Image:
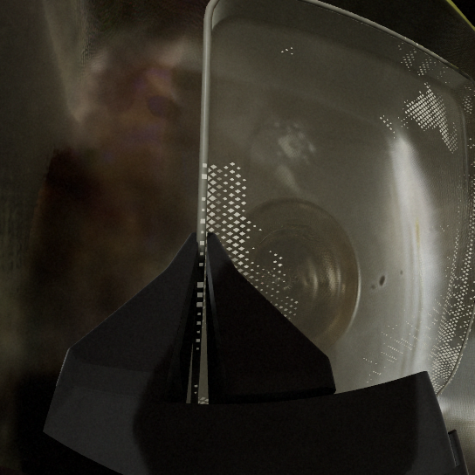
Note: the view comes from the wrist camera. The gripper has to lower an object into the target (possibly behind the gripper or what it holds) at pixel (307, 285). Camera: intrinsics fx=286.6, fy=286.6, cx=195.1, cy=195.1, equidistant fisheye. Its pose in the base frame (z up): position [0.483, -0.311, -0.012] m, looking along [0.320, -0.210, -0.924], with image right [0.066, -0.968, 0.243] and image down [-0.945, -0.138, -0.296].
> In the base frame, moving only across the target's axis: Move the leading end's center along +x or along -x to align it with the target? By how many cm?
-x, 1.3 cm
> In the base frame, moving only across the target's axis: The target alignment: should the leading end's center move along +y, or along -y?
+y
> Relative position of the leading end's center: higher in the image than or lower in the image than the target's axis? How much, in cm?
higher, 1.2 cm
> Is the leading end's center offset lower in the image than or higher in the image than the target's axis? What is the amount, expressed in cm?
higher, 1.2 cm
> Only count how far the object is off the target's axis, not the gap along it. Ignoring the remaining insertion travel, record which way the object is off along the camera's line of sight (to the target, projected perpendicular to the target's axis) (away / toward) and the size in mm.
Away, 21 mm
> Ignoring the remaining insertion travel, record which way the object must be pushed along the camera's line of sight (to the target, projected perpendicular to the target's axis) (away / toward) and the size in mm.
Toward, 21 mm
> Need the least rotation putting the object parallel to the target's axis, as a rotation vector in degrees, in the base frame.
[3, 19, 0]
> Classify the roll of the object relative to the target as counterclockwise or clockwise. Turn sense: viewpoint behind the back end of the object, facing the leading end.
counterclockwise
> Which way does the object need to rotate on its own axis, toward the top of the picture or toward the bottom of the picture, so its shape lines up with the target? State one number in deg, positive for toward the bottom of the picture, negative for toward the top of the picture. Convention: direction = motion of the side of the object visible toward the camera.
-6
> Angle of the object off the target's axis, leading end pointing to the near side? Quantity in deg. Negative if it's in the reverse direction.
-5
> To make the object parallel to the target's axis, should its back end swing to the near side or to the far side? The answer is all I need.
far side
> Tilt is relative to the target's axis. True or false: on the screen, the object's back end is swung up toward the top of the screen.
False
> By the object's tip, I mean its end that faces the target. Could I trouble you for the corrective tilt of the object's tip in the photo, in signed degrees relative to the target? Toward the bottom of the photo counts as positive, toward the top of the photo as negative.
+19°
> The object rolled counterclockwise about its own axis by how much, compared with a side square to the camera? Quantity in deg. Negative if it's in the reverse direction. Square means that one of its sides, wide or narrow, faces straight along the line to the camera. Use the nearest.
15
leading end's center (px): x=380, y=258
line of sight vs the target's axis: 36°
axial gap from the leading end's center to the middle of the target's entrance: 5.0 cm
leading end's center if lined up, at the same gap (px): x=358, y=281
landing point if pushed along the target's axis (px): x=329, y=267
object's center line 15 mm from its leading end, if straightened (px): x=399, y=254
